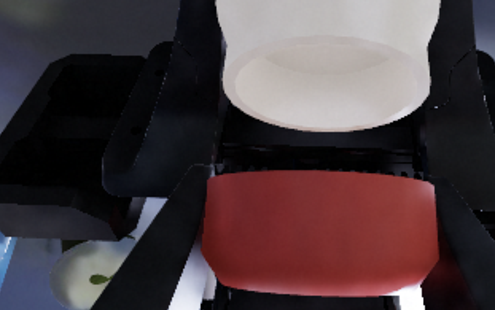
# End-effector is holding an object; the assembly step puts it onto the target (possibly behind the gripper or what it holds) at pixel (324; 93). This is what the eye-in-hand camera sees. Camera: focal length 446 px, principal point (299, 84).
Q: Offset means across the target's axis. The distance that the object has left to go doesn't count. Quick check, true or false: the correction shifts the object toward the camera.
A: True
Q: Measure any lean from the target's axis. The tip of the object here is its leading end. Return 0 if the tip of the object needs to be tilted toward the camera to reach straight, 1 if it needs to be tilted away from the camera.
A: 1
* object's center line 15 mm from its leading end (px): (317, 271)
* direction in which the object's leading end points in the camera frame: [0.03, -0.94, 0.33]
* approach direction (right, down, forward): [0.04, -0.88, 0.47]
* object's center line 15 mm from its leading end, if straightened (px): (317, 271)
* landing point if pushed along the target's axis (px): (320, 132)
